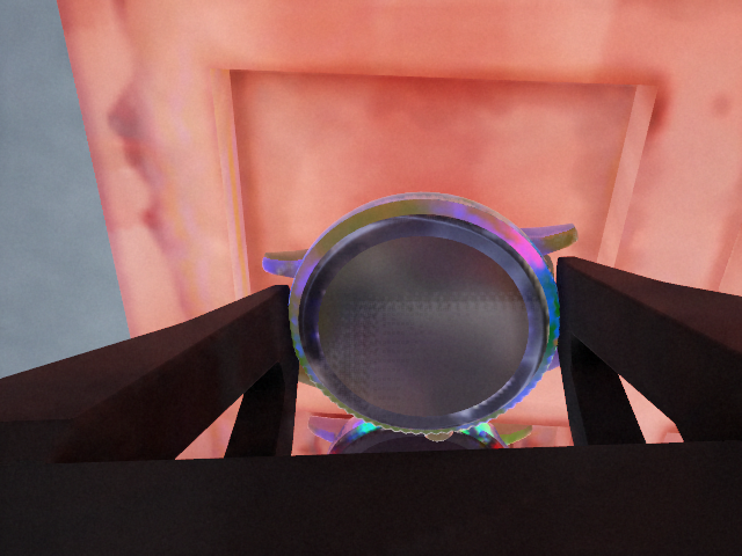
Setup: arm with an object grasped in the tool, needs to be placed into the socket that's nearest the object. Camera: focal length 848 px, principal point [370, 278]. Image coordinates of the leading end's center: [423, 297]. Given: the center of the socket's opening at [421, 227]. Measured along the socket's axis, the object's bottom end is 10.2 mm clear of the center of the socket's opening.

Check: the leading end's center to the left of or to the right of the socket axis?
Right

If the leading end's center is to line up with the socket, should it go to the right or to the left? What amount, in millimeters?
Left, 1.0 mm

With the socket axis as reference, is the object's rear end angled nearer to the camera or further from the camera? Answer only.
Nearer

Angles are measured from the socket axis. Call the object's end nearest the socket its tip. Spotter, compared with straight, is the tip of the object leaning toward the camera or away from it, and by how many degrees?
Away from the camera, 11°

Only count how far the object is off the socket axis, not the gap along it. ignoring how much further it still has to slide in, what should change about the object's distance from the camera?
make it closer

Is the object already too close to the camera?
No

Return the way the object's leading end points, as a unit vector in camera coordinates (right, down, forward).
[0.08, -0.46, 0.88]

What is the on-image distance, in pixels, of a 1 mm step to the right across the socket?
5.8

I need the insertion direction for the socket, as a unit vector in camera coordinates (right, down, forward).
[0.08, -0.62, 0.78]

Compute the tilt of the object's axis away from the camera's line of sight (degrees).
29°

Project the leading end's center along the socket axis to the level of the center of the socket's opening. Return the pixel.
[425, 260]
